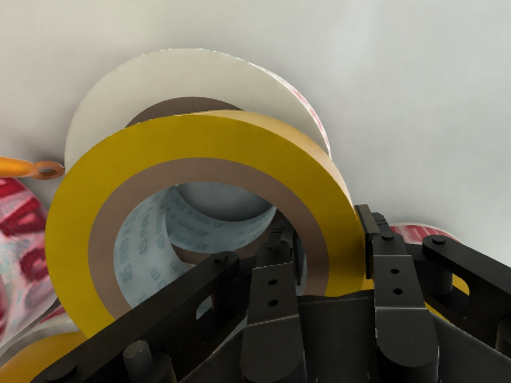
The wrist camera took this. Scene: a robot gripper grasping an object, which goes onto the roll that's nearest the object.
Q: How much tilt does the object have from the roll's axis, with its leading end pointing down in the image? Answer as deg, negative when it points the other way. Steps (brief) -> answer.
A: Leading end at (239, 227)
20 mm back along its center line: (228, 245)
If it were straight, that would be at (228, 246)
The difference has a component of 0.7 px up in the image
At about 1.83 px/mm, that's 0.7 / 1.83 = 0.4 mm
Its back end leans asin(0.4 / 20) = 1° that way, so its leading end points down in the image
Answer: 1

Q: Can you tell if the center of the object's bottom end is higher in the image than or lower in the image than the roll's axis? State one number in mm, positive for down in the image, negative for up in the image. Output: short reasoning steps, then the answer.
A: Leading end at (239, 227), roll at (204, 188)
Gap along the axis ≈ 1.9 mm
Pushed straight on, it lands at (240, 226)
Its miss has a component of 38.6 px down in the image
Scale that way ≈ 1.7 px/mm
Offset = 38.6 / 1.7 = 22.7 mm
Answer: 22.7

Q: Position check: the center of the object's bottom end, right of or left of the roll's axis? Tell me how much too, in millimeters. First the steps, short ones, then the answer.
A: Leading end at (239, 227), roll at (204, 188)
Gap along the axis ≈ 1.9 mm
Pushed straight on, it lands at (240, 226)
Its miss has a component of 30.5 px right
Scale that way ≈ 1.86 px/mm
Offset = 30.5 / 1.86 = 16.4 mm
Answer: Right, 16.4 mm

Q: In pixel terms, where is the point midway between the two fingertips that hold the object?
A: (329, 228)

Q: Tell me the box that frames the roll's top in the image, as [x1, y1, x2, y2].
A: [63, 47, 334, 296]

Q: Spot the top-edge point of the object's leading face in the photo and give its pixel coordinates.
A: (227, 109)

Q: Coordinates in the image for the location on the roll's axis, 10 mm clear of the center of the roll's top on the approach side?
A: (197, 195)

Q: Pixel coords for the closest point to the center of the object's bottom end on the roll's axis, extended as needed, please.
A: (203, 189)
